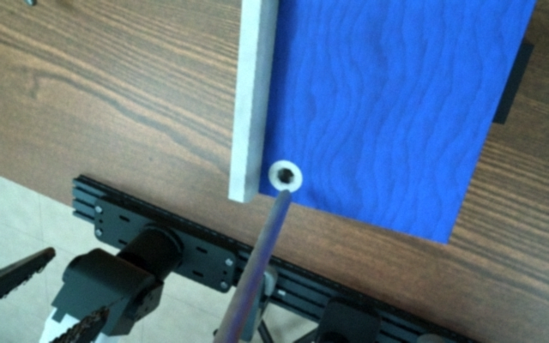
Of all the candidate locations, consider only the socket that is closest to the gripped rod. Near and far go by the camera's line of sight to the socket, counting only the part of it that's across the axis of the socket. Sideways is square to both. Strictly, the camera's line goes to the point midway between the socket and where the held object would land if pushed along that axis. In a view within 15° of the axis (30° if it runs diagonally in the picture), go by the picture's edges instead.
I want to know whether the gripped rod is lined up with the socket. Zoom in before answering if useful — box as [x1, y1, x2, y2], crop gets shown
[250, 130, 350, 230]
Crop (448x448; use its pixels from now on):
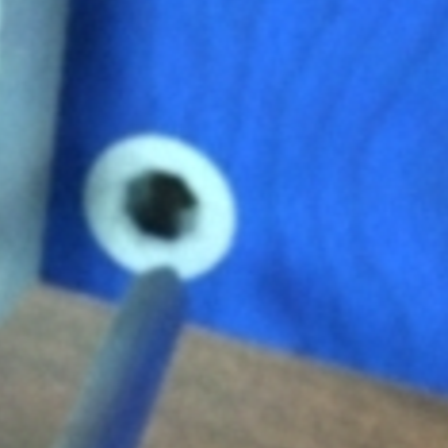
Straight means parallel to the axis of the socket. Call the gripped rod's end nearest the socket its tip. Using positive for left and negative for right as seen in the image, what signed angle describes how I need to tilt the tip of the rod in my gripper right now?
-6°
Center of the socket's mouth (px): (158, 209)
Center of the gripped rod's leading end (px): (166, 276)
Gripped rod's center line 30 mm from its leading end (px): (105, 428)
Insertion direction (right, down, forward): [0.32, -0.41, 0.85]
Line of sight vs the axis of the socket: 31°
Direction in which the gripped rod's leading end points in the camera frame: [0.22, -0.44, 0.87]
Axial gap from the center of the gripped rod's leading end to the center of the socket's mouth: 11.8 mm
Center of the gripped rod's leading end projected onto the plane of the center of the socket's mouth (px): (197, 230)
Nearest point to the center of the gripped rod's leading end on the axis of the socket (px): (126, 254)
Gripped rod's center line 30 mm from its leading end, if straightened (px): (73, 418)
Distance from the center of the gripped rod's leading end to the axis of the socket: 5.0 mm
